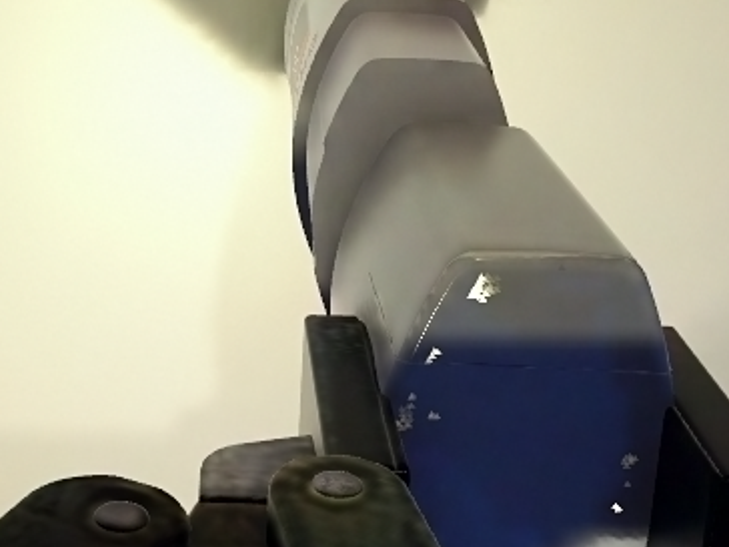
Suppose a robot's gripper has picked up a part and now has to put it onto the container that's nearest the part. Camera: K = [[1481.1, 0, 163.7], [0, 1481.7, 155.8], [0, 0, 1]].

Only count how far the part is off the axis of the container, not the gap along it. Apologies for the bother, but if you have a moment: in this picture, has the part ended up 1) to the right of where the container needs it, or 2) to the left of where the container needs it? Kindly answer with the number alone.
1
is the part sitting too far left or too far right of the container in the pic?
too far right
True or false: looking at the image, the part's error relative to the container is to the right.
True
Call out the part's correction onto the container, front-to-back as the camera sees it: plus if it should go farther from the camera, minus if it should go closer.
-11.2 mm
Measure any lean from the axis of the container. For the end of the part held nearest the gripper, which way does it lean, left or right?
right
